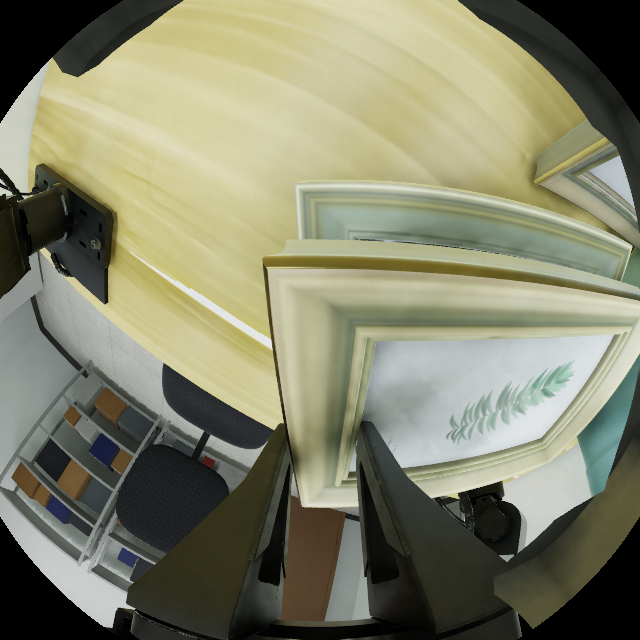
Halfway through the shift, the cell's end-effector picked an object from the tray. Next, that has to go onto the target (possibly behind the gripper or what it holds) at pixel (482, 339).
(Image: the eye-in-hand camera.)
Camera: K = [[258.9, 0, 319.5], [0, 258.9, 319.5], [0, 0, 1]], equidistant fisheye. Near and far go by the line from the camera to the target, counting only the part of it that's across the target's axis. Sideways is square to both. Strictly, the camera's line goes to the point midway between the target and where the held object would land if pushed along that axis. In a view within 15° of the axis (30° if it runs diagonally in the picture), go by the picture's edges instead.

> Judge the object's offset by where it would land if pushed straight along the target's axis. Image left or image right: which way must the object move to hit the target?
Image right
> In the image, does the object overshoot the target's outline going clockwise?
Yes.
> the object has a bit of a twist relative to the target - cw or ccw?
cw
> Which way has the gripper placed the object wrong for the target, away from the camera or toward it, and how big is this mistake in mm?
Away from the camera, 13 mm.
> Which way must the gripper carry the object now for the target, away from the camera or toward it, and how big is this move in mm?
Toward the camera, 13 mm.
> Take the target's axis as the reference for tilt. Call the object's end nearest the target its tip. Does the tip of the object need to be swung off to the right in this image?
Yes.
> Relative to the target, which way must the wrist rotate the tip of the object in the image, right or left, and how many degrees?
Right, 8 degrees
